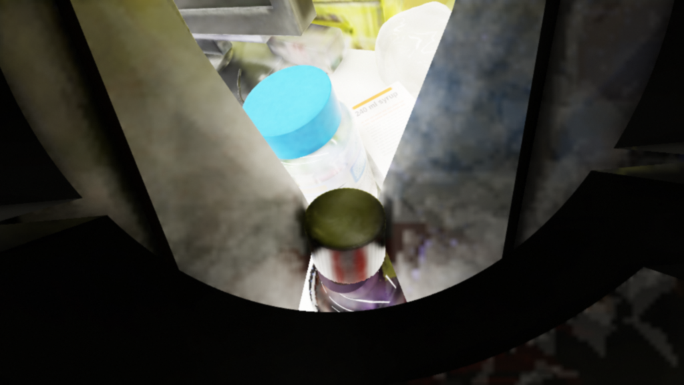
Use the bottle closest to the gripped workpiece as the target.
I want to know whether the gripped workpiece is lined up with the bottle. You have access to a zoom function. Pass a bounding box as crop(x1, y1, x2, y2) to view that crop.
crop(300, 170, 440, 310)
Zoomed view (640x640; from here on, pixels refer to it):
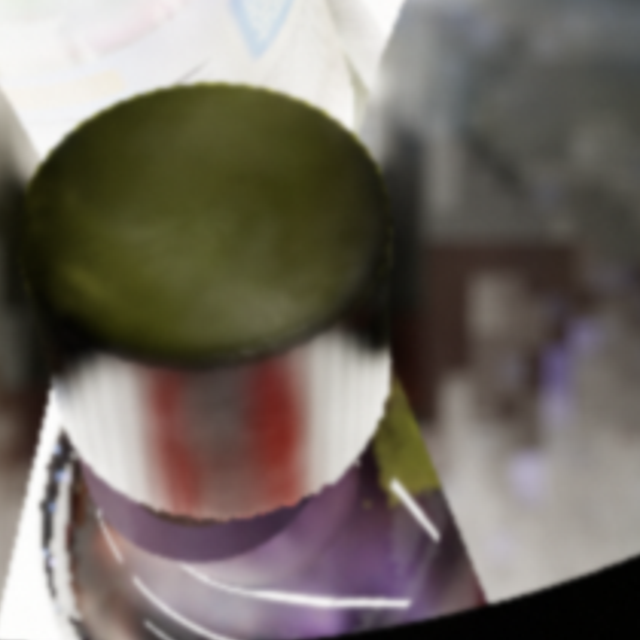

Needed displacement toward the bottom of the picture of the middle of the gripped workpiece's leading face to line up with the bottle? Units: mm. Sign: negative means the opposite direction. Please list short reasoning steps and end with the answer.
Leading end at [221, 366], bottle at [202, 426]
Gap along the axis ≈ 6.7 mm
Pushed straight on, it lands at [240, 389]
Its miss has a component of 34.0 px toward the top of the picture
Scale that way ≈ 11.63 px/mm
Offset = 34.0 / 11.63 = 2.9 mm
Answer: 2.9

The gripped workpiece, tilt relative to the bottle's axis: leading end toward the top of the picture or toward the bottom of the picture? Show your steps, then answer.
Leading end at [221, 366]
20 mm back along its center line: [204, 204]
If it were straight, that would be at [147, 277]
The difference has a component of 74.5 px toward the top of the picture
At about 13.47 px/mm, that's 74.5 / 13.47 = 5.5 mm
Its rear end leans asin(5.5 / 20) = 16° that way, so its leading end points toward the bottom of the picture
Answer: Down

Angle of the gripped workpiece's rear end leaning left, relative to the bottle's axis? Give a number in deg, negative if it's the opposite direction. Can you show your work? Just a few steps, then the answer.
Leading end at [221, 366]
20 mm back along its center line: [204, 204]
If it were straight, that would be at [147, 277]
The difference has a component of 52.0 px right
At about 14.09 px/mm, that's 52.0 / 14.09 = 3.7 mm
Its rear end leans asin(3.7 / 20) = 11° that way, so its leading end points left
Answer: -11
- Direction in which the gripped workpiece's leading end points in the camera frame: [0.08, 0.71, 0.70]
